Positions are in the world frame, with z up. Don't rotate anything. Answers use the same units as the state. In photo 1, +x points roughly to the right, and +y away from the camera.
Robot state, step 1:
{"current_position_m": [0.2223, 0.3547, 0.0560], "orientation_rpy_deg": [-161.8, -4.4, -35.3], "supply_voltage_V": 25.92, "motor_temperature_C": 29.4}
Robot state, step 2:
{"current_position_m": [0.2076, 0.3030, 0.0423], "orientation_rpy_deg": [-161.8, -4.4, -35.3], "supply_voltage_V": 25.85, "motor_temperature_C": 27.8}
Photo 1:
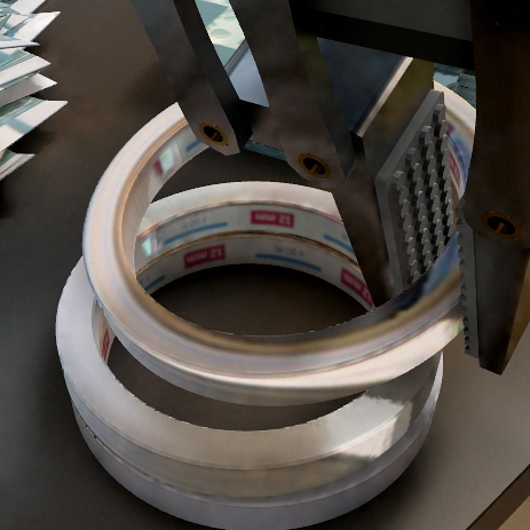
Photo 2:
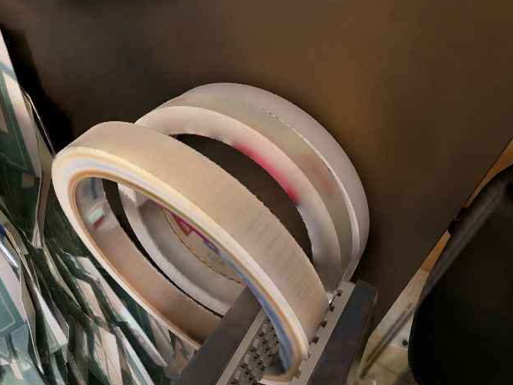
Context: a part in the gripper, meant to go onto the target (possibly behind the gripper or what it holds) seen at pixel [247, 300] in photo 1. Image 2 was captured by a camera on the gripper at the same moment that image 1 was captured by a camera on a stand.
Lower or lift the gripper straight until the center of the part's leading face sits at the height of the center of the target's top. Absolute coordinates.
[0.2076, 0.3030, 0.0230]
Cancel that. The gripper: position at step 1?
[0.2223, 0.3547, 0.0560]
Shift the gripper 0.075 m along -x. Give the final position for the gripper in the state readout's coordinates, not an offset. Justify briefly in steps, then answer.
Now at [0.2076, 0.3030, 0.0423]
Move by [-0.0750, 0.0000, 0.0000]
x: 0.2076 - 0.0750 = 0.1326
y: 0.3030 + 0.0000 = 0.3030
z: 0.0423 + 0.0000 = 0.0423
=> [0.1326, 0.3030, 0.0423]
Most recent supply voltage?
25.85 V
